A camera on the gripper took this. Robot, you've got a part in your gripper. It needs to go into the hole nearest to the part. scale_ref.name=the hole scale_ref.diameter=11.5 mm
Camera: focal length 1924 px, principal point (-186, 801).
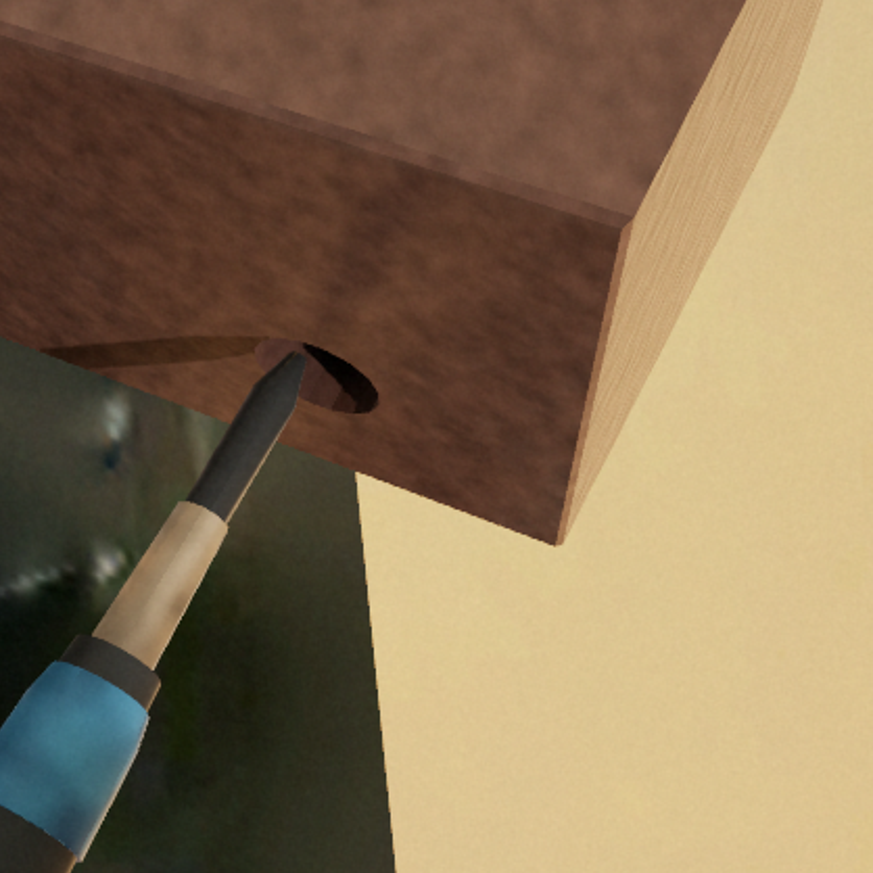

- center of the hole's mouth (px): (316, 376)
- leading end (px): (298, 356)
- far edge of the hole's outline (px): (303, 399)
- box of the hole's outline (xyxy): [254, 338, 378, 413]
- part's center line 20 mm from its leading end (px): (178, 557)
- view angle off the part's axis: 66.7 deg
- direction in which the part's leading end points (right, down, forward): [0.52, -0.85, 0.09]
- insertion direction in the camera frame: [0.47, -0.88, 0.09]
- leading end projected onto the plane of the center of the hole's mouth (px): (307, 339)

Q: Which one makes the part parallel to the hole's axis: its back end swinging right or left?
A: right

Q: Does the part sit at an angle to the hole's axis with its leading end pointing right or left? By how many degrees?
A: 2.7 deg right

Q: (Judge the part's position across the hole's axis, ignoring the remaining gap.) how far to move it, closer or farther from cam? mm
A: farther, 6.2 mm

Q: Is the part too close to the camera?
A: Yes.
